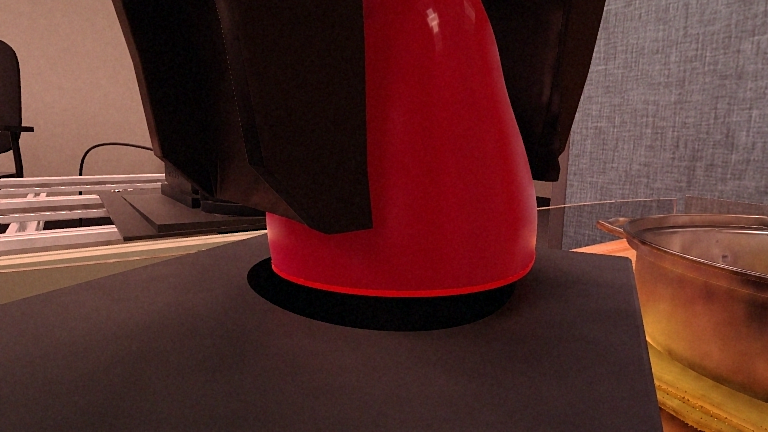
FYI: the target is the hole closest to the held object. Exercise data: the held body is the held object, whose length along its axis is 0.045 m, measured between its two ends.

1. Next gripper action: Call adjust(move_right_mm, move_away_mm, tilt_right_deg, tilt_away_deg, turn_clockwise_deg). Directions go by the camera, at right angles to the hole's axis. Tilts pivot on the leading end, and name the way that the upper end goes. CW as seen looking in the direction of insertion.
adjust(-3.1, 0.3, 3, -3, 0)
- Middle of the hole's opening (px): (385, 273)
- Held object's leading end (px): (406, 257)
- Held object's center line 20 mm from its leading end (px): (401, 124)
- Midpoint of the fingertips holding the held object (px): (410, 186)
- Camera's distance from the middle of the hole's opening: 7.3 cm
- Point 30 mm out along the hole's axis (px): (388, 72)
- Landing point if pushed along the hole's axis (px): (405, 274)
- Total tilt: 4 deg
